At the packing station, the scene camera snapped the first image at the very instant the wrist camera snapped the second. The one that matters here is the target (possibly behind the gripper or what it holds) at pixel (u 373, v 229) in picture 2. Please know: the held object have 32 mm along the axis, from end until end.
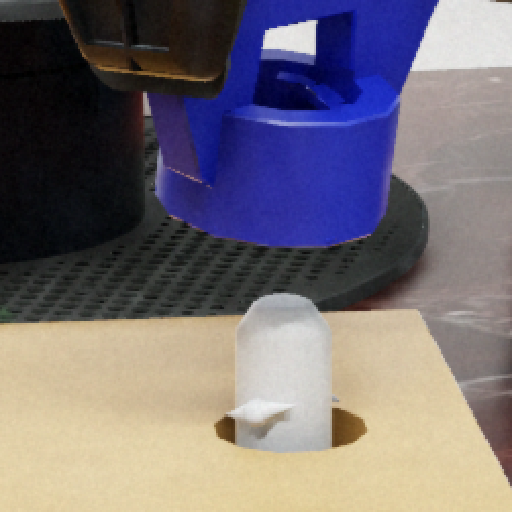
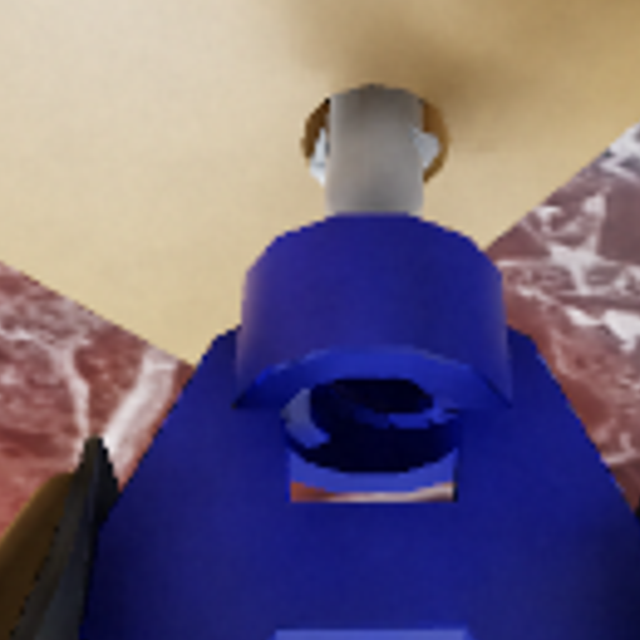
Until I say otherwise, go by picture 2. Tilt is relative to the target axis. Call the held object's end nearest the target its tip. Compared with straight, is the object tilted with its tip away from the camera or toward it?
It's tilted with its tip toward the camera.
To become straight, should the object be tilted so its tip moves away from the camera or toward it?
It should be tilted so its tip moves away from the camera.
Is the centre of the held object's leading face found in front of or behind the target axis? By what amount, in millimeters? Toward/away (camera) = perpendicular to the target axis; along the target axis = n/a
In front, 1.8 mm
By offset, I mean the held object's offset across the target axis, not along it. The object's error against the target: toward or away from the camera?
Toward
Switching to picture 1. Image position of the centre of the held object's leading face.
(269, 208)
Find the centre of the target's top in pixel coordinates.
(282, 300)
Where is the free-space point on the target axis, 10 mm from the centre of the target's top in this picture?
(282, 197)
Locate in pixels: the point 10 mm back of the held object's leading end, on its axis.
(281, 107)
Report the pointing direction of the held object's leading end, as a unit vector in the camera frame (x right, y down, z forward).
[-0.08, 0.90, 0.43]
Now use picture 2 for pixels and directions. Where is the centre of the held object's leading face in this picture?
(373, 288)
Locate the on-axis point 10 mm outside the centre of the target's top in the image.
(371, 316)
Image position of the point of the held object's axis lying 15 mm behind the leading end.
(372, 462)
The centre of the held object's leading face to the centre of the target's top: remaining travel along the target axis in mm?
8.6 mm
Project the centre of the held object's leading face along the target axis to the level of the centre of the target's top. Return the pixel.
(374, 214)
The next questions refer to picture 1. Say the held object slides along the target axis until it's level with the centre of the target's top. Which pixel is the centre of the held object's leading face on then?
(269, 296)
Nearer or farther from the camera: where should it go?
nearer
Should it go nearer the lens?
Yes
